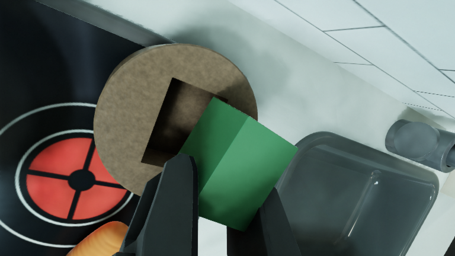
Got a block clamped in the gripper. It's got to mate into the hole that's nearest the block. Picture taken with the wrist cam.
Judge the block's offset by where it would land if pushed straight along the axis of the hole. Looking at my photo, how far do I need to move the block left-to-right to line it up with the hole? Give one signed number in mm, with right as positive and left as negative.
-12.7 mm
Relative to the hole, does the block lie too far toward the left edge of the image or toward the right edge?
It lies too far toward the right edge.
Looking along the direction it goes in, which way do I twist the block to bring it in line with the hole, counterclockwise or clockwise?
Twist it 11° counterclockwise.
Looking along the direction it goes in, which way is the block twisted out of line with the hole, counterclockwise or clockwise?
It's twisted 11° clockwise out of line.
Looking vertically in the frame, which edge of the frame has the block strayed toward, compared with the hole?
The bottom edge
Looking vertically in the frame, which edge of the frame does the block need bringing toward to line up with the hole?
The top edge
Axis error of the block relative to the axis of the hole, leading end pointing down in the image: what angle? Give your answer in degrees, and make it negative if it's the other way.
0
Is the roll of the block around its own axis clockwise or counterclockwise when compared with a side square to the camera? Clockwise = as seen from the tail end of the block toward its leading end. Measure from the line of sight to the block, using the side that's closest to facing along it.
Counterclockwise
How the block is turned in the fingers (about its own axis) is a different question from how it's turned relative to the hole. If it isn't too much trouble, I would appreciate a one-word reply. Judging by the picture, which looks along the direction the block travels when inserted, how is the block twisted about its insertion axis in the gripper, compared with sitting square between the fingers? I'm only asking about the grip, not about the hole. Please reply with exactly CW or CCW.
CW
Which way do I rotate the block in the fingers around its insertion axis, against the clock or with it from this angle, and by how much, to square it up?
Against the clock, 9°
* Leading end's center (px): [213, 143]
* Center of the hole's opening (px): [185, 129]
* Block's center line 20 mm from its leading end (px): [229, 160]
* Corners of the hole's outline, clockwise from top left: [172, 77], [228, 99], [197, 175], [140, 162]
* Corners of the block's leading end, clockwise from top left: [213, 96], [254, 122], [213, 185], [169, 166]
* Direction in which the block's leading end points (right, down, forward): [-0.37, -0.29, 0.88]
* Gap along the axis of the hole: 2.0 mm
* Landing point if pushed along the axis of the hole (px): [212, 142]
